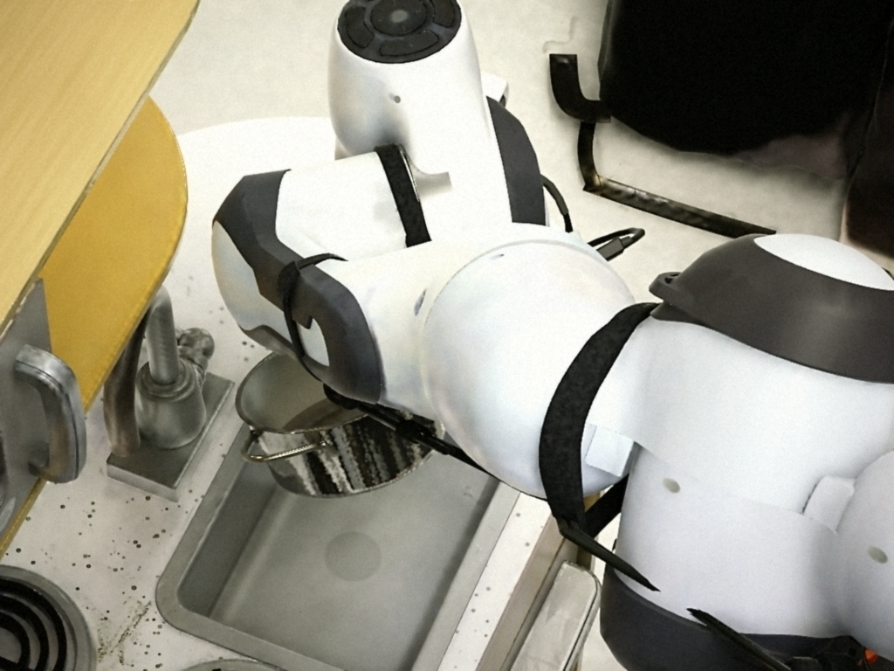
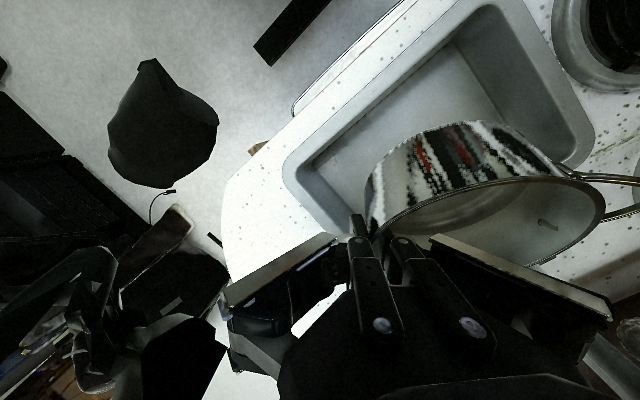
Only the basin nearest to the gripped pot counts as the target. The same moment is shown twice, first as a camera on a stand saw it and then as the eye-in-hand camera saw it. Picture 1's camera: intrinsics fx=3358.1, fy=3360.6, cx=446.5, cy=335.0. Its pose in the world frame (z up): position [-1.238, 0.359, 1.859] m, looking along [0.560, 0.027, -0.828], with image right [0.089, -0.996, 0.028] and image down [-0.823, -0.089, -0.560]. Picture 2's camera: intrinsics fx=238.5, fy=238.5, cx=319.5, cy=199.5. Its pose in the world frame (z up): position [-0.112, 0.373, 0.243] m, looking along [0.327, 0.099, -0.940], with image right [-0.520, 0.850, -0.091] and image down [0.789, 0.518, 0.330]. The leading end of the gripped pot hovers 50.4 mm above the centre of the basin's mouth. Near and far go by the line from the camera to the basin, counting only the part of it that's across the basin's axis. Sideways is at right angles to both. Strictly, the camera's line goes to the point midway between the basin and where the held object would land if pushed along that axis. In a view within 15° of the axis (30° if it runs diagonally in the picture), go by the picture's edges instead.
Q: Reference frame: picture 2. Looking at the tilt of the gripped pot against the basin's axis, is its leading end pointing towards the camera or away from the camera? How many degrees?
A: Towards, 22 degrees

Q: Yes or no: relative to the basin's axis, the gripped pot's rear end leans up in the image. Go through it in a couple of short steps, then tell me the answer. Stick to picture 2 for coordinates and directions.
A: Leading end at [436, 180]
50 mm back along its center line: [459, 234]
If it were straight, that would be at [466, 201]
The difference has a component of 34.0 px down in the image
At about 1.64 px/mm, that's 34.0 / 1.64 = 20.7 mm
Its rear end leans asin(20.7 / 50) = 24° that way, so its leading end points up in the image
Answer: No

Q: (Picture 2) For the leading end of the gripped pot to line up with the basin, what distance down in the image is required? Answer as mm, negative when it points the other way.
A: -8.2

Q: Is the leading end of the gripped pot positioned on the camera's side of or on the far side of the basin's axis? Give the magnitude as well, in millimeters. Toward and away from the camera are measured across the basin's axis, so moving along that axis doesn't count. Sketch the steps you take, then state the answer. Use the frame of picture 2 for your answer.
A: Picture 2: leading end at [436, 180], basin at [426, 162]
Picture 1: leading end at [363, 453], basin at [355, 505]
Let g be the gap along the axis, d the offset away from picture 2's camera, and s the offset downward in picture 2
s ≈ 8.2 mm
In picture 2 it looks 14.3 mm out along the axis: 0.36 g + 0.93 d - 0.04 s = 14.3
In picture 1 it looks 32.9 mm out along the axis: 0.52 g + 0.06 d + 0.85 s = 32.9
Solving: g = 50.3 mm, d = -3.7 mm
Answer: Camera's side, 3.7 mm

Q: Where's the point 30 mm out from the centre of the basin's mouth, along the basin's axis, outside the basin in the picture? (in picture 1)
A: [356, 481]

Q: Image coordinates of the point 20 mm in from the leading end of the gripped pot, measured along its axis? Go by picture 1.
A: [353, 427]

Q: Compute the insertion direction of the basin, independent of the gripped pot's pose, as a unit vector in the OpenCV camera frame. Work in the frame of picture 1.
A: [-0.03, 0.56, 0.83]

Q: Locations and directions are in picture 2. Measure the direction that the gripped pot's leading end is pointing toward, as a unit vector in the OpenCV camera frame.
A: [-0.01, -0.78, 0.63]

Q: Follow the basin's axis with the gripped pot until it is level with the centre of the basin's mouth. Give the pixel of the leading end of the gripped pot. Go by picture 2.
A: [417, 167]

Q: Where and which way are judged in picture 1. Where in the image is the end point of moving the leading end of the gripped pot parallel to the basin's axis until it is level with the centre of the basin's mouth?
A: [362, 495]
